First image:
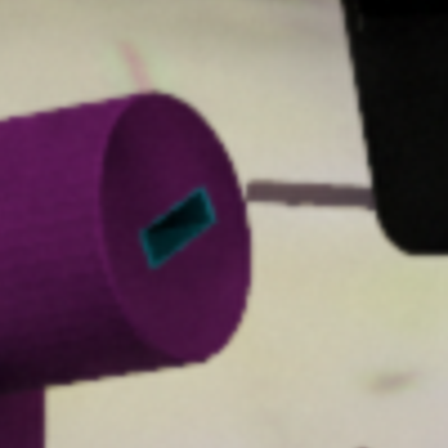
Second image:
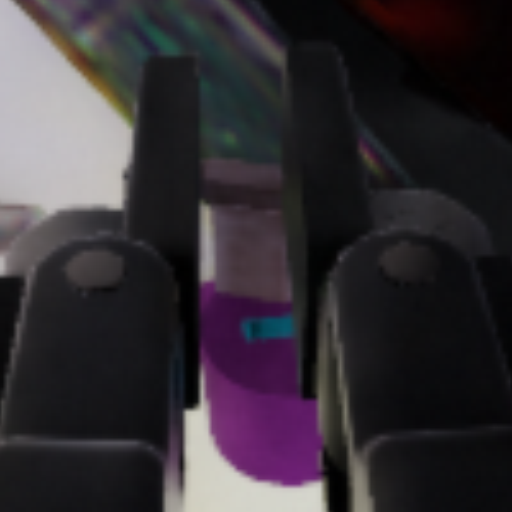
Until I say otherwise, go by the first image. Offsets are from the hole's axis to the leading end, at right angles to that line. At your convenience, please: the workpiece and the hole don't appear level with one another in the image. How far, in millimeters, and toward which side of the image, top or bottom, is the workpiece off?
Toward the top, 1.5 mm
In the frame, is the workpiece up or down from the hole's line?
It's up from the line in the frame.
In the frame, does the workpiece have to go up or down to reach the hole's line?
It has to go down in the frame.
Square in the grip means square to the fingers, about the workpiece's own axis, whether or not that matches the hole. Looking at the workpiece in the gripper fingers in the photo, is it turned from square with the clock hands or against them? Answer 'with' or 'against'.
with
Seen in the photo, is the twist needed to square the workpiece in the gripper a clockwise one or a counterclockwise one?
It's a counterclockwise twist.
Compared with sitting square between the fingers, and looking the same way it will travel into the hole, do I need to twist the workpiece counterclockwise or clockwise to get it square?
counterclockwise
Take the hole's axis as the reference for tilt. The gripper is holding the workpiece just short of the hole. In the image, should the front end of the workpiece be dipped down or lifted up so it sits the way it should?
down
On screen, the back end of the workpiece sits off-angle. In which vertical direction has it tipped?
Down
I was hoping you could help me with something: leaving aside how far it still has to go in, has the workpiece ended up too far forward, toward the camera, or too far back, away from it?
back
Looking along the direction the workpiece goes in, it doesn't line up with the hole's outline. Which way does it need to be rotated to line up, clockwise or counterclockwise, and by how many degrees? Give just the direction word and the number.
counterclockwise 23.8
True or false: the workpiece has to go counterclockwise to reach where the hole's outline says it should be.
True.
